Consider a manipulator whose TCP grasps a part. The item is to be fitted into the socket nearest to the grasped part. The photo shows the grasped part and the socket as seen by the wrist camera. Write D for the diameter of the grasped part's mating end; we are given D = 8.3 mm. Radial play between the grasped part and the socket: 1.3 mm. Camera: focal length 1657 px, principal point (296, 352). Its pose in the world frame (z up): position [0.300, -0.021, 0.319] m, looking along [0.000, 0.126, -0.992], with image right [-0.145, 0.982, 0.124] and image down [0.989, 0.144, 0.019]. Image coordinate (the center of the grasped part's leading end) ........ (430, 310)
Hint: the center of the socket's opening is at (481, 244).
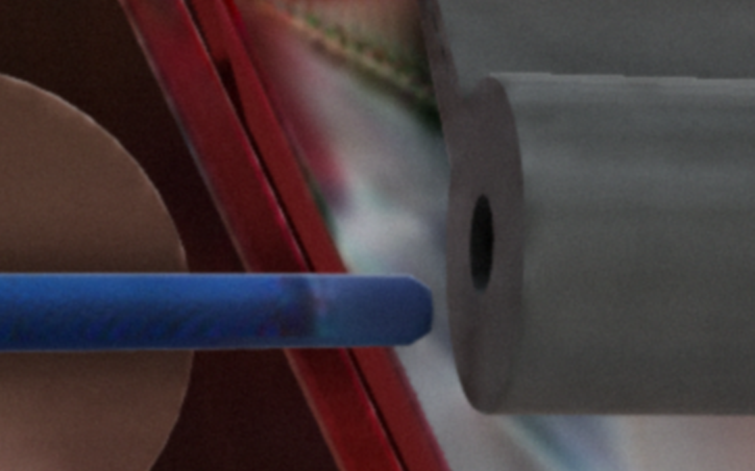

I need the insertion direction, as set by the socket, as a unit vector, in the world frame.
[-0.14, 0.99, 0.00]

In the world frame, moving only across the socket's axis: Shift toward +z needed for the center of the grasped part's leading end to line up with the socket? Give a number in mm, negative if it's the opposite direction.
6

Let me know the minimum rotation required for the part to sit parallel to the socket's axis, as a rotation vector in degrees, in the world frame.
[-5, -1, -1]

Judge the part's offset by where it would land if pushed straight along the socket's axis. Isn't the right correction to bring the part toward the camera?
Yes

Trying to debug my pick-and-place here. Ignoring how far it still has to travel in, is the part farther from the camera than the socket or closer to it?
Farther

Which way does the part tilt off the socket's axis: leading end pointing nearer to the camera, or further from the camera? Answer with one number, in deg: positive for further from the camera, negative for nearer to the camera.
-5

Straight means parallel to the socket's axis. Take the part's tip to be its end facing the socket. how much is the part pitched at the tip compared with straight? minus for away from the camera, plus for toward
+5°

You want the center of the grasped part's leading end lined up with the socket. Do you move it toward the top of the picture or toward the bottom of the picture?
Up

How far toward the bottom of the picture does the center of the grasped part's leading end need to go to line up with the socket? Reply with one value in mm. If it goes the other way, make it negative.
-7

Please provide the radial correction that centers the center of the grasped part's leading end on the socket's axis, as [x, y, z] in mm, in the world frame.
[-7.0, -1.0, 5.5]

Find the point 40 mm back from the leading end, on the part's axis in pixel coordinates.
(67, 312)

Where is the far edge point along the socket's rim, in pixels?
(469, 245)

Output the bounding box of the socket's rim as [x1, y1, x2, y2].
[469, 194, 493, 294]

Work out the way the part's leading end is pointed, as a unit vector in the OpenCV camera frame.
[1.00, -0.01, 0.04]

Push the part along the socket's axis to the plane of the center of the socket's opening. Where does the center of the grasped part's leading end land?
(468, 310)

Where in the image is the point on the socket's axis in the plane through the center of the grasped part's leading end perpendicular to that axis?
(441, 244)
